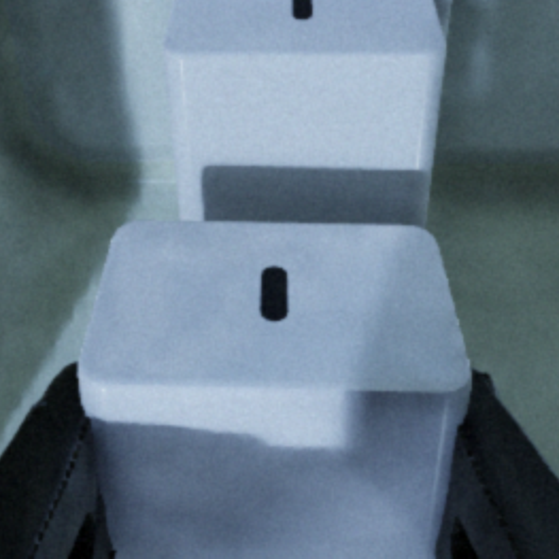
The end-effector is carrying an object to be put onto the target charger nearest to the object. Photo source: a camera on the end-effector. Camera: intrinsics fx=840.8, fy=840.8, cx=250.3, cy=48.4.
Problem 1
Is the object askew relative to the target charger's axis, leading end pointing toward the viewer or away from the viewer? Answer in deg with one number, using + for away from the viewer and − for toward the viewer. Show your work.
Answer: If it were straight, the object would be seen about 53° from end-on
It's seen about 46° from end-on
Its back end leans 53 - 46 = 7° toward the viewer, so its leading end points away from the viewer
Final answer: +7

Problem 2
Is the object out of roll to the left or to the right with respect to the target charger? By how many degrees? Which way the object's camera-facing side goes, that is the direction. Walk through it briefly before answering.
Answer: Across its leading end, its midline runs from (131, 342) to (413, 349)
Matched to the target charger, that would run from (131, 345) to (413, 345)
So it's rolled about 2° to the right
Final answer: 2° right

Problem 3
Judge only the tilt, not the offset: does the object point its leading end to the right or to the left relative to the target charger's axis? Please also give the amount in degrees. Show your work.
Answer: Leading end at (271, 345)
20 mm back along its center line: (271, 480)
If it were straight, that would be at (268, 493)
The difference has a component of 2.9 px to the right
At about 8.81 px/mm, that's 2.9 / 8.81 = 0.3 mm
Its back end leans asin(0.3 / 20) = 1° that way, so its leading end points to the left
Final answer: 1° left

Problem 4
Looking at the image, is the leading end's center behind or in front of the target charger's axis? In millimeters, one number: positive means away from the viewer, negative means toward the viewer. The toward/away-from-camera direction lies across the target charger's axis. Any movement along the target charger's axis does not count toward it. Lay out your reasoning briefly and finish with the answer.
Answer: Leading end at (271, 345), target charger at (302, 171)
Gap along the axis ≈ 23.8 mm
Pushed straight on, it lands at (275, 217)
Its miss has a component of 46.7 px away from the viewer
Scale that way ≈ 4.78 px/mm
Offset = 46.7 / 4.78 = 9.8 mm
Final answer: +9.8

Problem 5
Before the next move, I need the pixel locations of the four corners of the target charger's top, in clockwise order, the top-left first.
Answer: (164, 54), (443, 53), (418, 270), (186, 267)

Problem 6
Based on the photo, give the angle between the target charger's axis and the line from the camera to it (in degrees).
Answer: 42

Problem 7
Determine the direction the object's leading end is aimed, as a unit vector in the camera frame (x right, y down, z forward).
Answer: [0.03, -0.44, 0.90]
